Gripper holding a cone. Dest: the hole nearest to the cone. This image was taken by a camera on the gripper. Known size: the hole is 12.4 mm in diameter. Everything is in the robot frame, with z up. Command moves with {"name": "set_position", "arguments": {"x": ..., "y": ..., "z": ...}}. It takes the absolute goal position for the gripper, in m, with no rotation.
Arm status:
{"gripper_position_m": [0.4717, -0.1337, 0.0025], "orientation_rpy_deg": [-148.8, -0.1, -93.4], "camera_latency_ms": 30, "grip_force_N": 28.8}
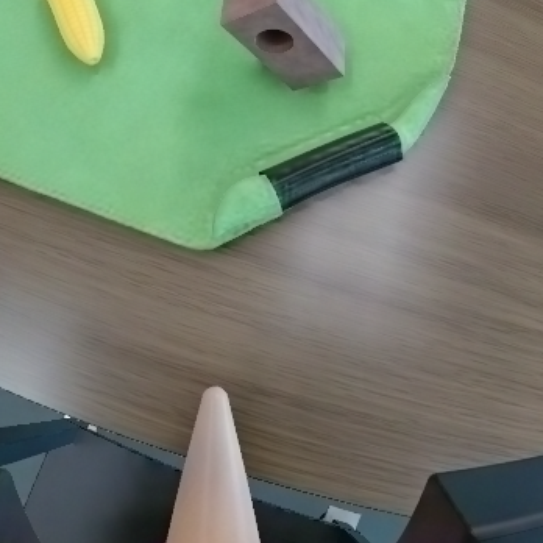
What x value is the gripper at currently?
0.4717
